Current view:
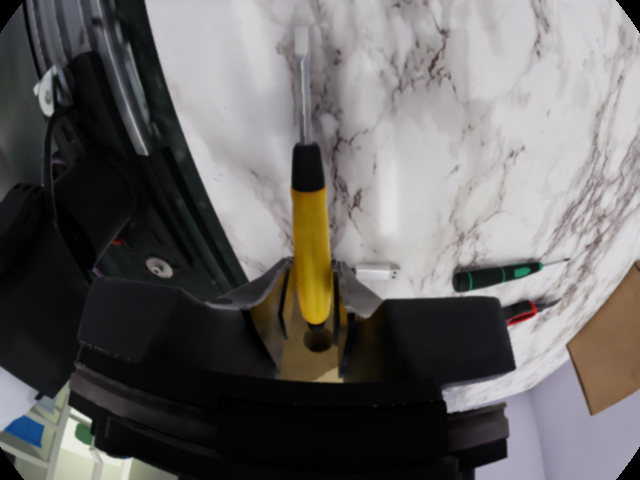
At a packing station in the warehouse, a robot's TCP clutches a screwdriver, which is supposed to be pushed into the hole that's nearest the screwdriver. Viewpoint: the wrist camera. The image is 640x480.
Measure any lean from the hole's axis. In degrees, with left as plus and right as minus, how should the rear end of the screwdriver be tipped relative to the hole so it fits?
+2°
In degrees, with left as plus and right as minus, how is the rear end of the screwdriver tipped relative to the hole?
-2°
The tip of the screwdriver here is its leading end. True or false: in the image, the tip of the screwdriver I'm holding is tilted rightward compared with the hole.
False
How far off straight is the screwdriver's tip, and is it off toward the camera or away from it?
6°, toward the camera
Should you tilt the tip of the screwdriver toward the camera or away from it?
away
